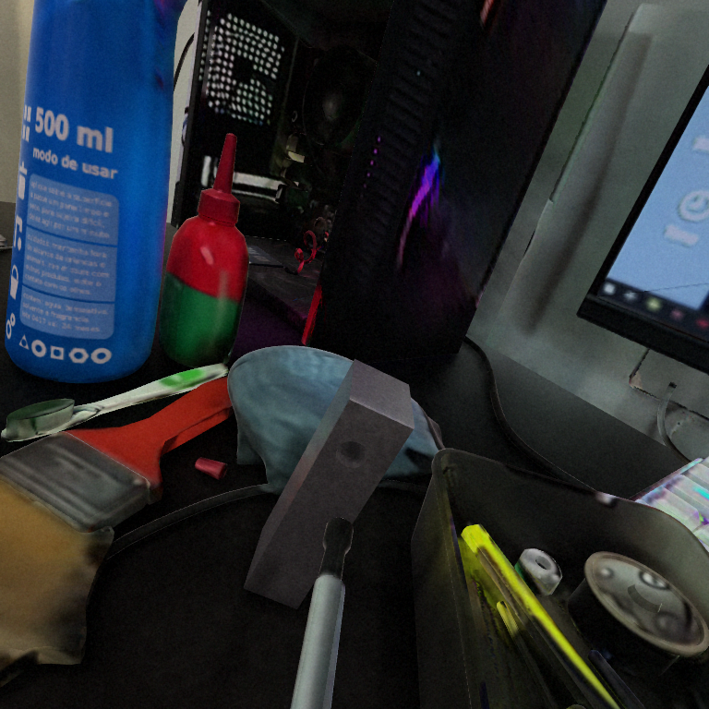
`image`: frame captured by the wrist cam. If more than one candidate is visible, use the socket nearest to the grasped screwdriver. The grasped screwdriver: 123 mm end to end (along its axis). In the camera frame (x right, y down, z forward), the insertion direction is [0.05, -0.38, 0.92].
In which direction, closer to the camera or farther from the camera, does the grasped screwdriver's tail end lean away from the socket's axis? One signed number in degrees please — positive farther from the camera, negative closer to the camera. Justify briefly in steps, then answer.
If it were straight, the grasped screwdriver would be seen about 44° from end-on
It's seen about 49° from end-on
Its tail end leans 49 - 44 = 5° farther from the camera, so its leading end points closer to the camera
=> +5
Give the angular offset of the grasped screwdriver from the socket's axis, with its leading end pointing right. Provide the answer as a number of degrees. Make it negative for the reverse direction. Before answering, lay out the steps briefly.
Leading end at [340, 525]
30 mm back along its center line: [316, 675]
If it were straight, that would be at [324, 666]
The difference has a component of 7.2 px left
At about 6.36 px/mm, that's 7.2 / 6.36 = 1.1 mm
Its tail end leans asin(1.1 / 30) = 2° that way, so its leading end points right
=> +2
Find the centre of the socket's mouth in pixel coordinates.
[351, 454]
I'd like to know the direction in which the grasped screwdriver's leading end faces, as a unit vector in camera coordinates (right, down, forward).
[0.10, -0.45, 0.89]
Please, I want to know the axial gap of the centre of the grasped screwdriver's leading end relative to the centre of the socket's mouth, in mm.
26.4
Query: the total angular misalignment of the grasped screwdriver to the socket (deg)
5
